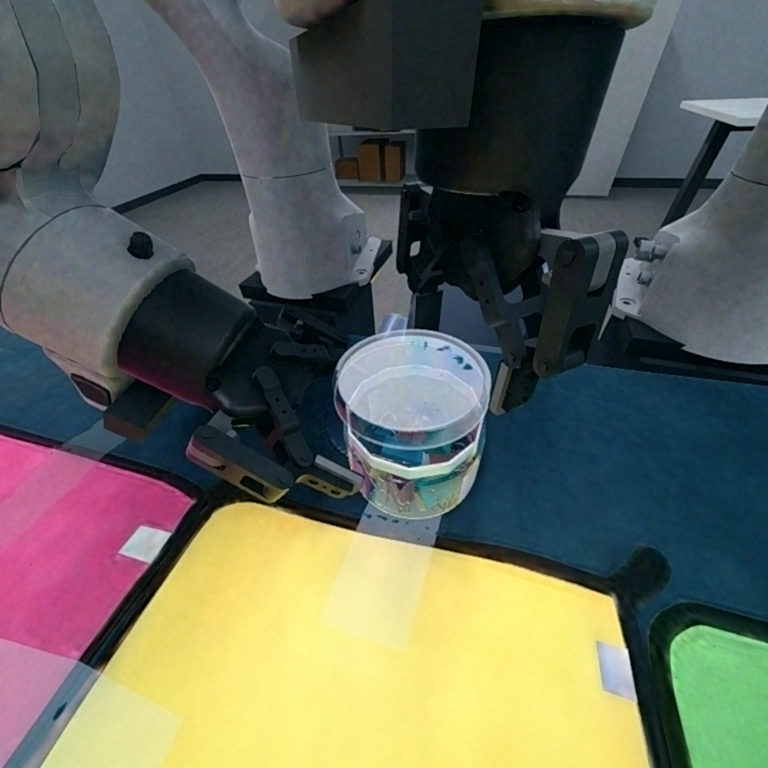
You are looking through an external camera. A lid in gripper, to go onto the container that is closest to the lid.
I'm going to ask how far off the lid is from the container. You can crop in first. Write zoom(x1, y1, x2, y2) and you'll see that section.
zoom(280, 270, 550, 540)
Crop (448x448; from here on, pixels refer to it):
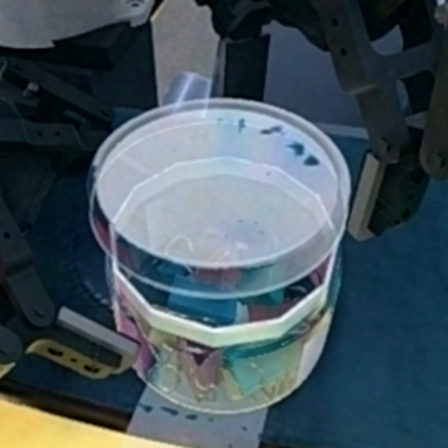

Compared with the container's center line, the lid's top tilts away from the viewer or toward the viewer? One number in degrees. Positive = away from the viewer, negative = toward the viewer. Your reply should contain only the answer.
2

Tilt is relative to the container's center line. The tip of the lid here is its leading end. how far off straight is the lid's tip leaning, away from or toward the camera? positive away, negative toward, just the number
-2°

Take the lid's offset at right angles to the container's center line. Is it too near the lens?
No

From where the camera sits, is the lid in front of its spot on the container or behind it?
behind

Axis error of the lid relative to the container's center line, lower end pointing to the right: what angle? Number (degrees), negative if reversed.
0

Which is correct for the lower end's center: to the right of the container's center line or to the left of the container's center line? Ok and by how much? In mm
3 mm left

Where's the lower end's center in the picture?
(215, 194)

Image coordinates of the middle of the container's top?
(222, 231)

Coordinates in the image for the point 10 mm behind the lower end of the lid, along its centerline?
(215, 176)

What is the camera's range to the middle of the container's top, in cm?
22.8 cm

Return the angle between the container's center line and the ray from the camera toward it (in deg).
41

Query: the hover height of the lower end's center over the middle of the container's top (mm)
15

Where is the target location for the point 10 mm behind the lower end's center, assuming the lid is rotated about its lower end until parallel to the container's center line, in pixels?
(215, 176)

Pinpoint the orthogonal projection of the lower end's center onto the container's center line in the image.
(223, 206)

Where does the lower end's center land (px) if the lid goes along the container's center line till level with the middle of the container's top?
(215, 219)
